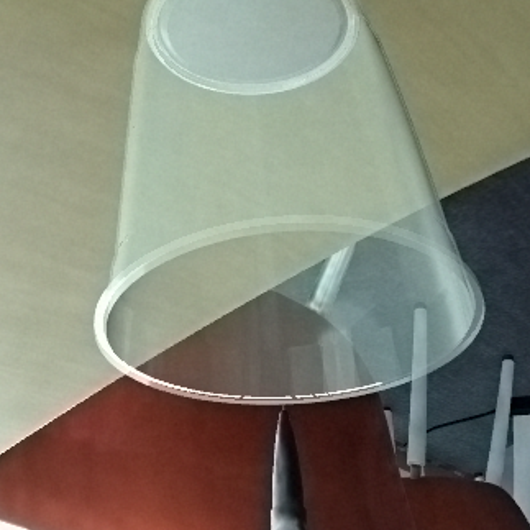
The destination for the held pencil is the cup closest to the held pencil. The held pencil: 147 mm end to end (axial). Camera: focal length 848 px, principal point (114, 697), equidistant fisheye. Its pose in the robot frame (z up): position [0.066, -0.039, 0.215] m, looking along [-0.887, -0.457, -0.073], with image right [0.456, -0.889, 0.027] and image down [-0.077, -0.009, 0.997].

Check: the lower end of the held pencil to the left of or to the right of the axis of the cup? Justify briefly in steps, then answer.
Leading end at (283, 405), cup at (291, 330)
Gap along the axis ≈ 22.9 mm
Pushed straight in, it lands at (274, 319)
Its miss has a component of 15.3 px to the left
Scale that way ≈ 4.14 px/mm
Offset = 15.3 / 4.14 = 3.7 mm
Answer: left
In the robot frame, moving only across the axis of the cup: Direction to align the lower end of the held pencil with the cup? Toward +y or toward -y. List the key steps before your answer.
Move to the right ≈ 3.7 mm, along [0.65, -0.76, 0.00]
Move away from the viewer ≈ 6.2 mm, along [-0.76, -0.65, 0.00]
y: 3.7 × -0.76 + 6.2 × -0.65 = -6.8 mm
Answer: -y
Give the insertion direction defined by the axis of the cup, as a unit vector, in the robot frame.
[0.00, 0.00, -1.00]
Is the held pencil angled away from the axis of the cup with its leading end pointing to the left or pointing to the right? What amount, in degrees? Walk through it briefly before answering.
Leading end at (283, 405)
20 mm back along its center line: (287, 486)
If it were straight, that would be at (290, 487)
The difference has a component of 3.4 px to the left
At about 4.49 px/mm, that's 3.4 / 4.49 = 0.8 mm
Its back end leans asin(0.8 / 20) = 2° that way, so its leading end points to the right
Answer: 2 degrees right
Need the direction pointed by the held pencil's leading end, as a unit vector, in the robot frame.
[-0.01, -0.05, -1.00]
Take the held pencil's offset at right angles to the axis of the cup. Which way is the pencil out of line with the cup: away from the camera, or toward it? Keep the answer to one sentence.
It is out of line toward the camera.
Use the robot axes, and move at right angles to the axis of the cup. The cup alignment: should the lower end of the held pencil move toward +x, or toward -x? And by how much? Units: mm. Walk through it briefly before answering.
Move to the right ≈ 3.7 mm, along [0.65, -0.76, 0.00]
Move away from the viewer ≈ 6.2 mm, along [-0.76, -0.65, 0.00]
x: 3.7 × 0.65 + 6.2 × -0.76 = -2.3 mm
Answer: 2.3 mm -x
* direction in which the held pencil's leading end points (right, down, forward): [0.02, -0.99, 0.10]
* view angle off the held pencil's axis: 64 degrees
